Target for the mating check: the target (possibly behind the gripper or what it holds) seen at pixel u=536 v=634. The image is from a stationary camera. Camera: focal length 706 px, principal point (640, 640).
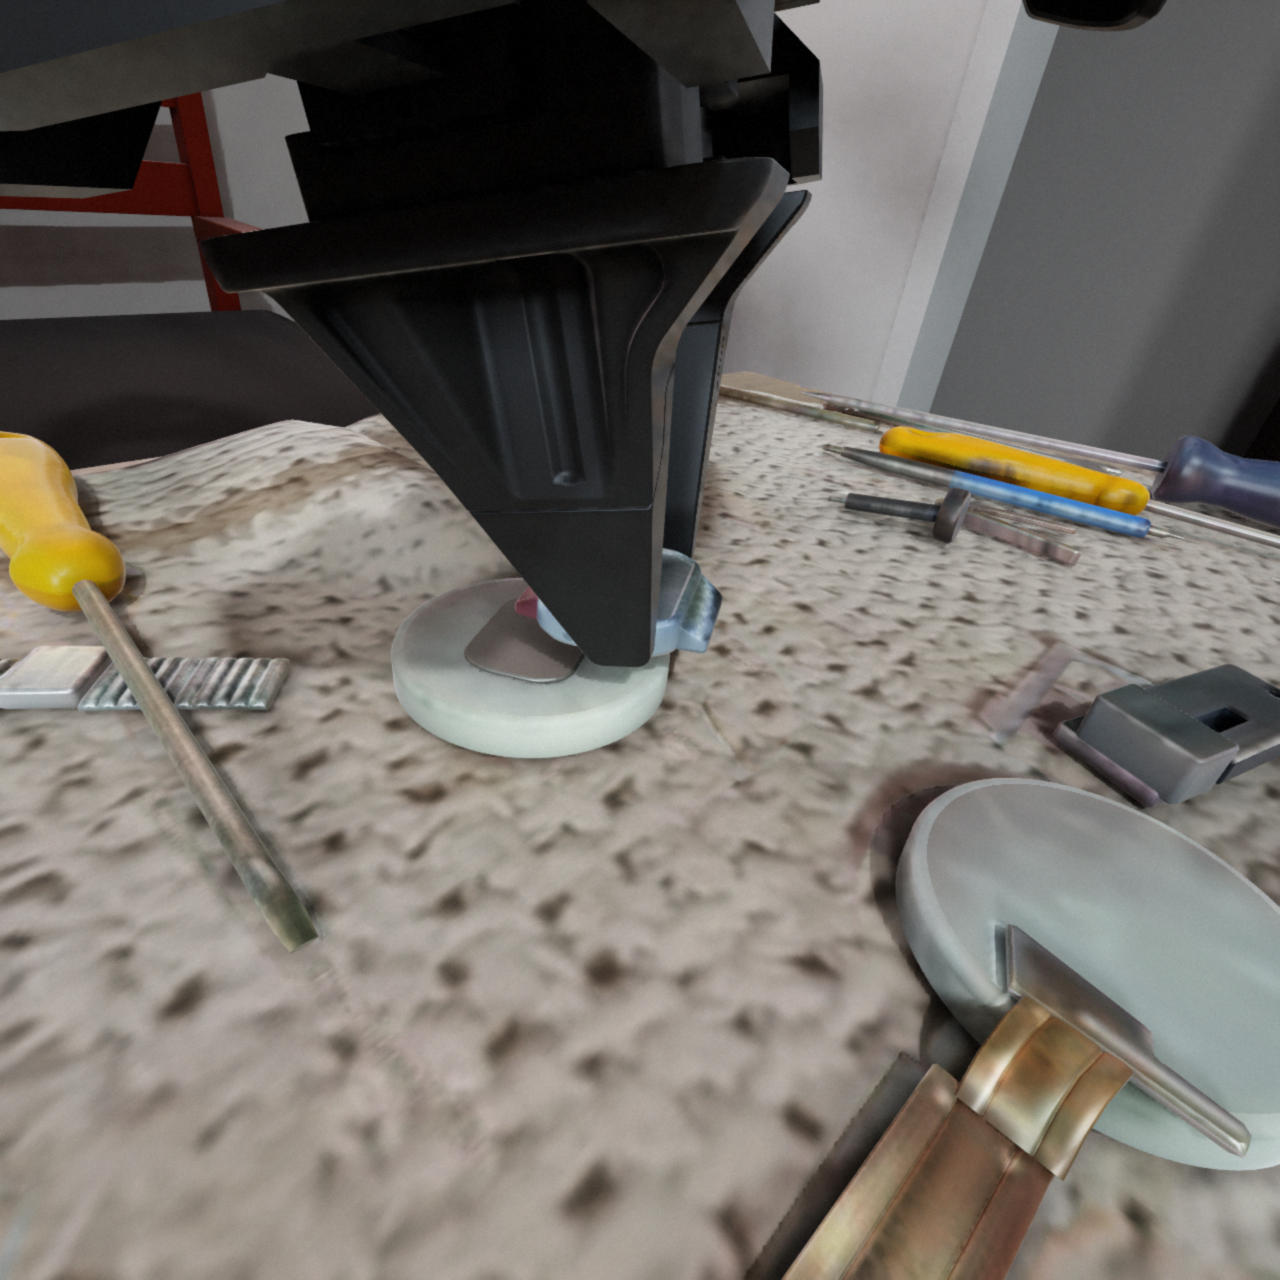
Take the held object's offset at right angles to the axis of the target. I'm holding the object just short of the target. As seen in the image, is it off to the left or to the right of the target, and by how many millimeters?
To the right, 16.9 mm

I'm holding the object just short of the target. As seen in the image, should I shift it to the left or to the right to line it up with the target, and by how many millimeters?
To the left, 16.9 mm
